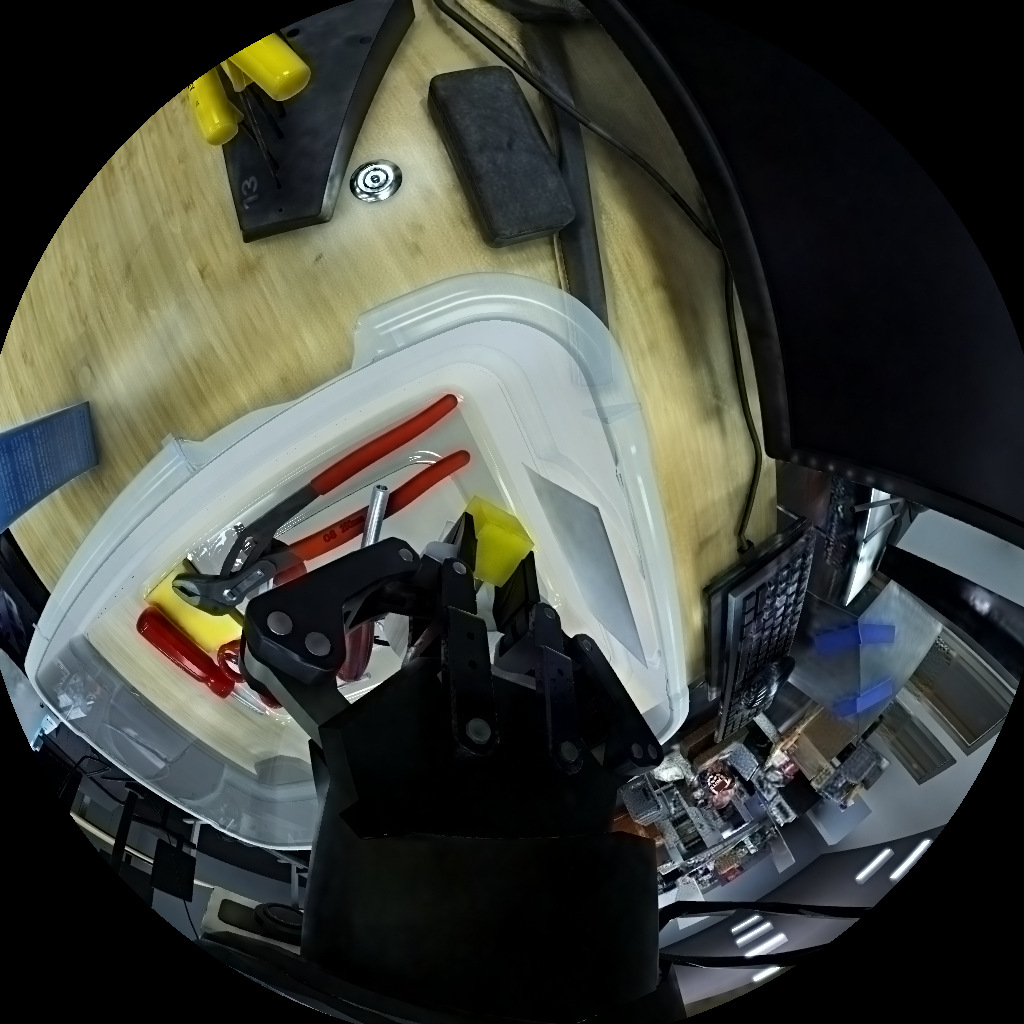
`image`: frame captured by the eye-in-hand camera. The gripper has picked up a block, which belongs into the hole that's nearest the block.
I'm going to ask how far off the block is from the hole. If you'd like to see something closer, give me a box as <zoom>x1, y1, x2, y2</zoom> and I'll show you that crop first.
<zoom>390, 490, 560, 660</zoom>
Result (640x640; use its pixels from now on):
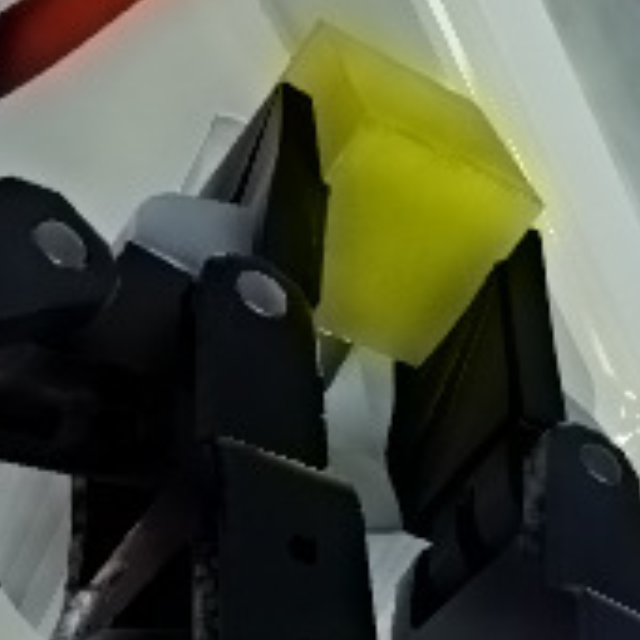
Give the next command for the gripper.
Swing the block's back end 6° left and 3° toward the camera, pivoting on its leading end. Roll it 7° clockwise, as seen from its back end. Move the block 2.0 mm right and 7.3 mm away from the camera. Then slide it straight in.
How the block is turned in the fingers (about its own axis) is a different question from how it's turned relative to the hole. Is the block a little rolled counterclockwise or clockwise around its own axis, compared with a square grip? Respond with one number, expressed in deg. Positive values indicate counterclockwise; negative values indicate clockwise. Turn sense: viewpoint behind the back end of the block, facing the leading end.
11
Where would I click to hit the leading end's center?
(312, 273)
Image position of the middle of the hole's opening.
(278, 369)
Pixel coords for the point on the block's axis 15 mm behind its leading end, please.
(381, 177)
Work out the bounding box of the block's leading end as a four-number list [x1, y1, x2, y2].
[209, 180, 422, 371]
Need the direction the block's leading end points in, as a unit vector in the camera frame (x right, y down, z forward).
[-0.57, 0.79, 0.22]
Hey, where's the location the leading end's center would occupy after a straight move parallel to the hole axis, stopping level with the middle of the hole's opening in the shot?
(250, 386)
